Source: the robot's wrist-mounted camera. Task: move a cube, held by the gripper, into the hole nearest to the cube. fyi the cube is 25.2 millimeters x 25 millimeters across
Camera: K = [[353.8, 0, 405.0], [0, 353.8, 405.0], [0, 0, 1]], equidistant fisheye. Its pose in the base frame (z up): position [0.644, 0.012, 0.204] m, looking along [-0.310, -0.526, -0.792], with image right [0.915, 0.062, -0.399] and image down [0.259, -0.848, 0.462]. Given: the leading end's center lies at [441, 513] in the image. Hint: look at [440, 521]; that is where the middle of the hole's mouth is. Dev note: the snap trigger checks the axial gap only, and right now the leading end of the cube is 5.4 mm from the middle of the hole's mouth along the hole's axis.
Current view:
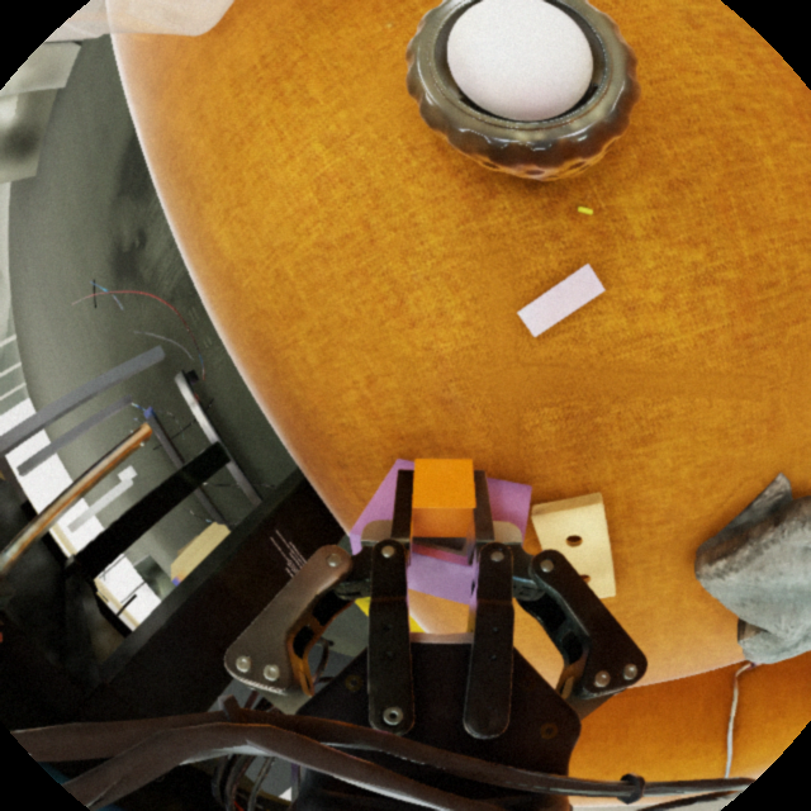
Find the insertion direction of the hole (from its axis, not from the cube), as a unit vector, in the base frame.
[0.09, -1.00, 0.00]

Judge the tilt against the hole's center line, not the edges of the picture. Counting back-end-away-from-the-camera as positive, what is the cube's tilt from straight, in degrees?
-12 degrees

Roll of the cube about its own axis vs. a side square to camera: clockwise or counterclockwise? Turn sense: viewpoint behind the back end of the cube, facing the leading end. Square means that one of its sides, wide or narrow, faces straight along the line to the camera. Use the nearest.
counterclockwise

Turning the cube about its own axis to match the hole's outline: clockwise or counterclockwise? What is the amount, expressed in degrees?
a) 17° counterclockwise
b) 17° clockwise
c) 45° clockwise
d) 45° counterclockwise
b

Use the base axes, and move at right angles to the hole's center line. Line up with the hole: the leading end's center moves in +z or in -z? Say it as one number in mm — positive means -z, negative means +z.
-0.4

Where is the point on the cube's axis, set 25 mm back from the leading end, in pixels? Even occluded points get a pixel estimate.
[444, 482]

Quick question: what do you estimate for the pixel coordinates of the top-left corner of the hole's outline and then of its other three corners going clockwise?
[422, 495], [475, 508], [461, 551], [402, 535]

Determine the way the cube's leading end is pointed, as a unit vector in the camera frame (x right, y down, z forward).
[0.04, 0.75, 0.66]

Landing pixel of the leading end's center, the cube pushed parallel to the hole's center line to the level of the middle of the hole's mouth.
[441, 521]

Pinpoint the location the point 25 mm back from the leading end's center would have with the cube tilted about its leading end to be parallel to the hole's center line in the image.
[444, 473]

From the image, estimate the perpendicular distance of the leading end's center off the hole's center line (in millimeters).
0.4 mm
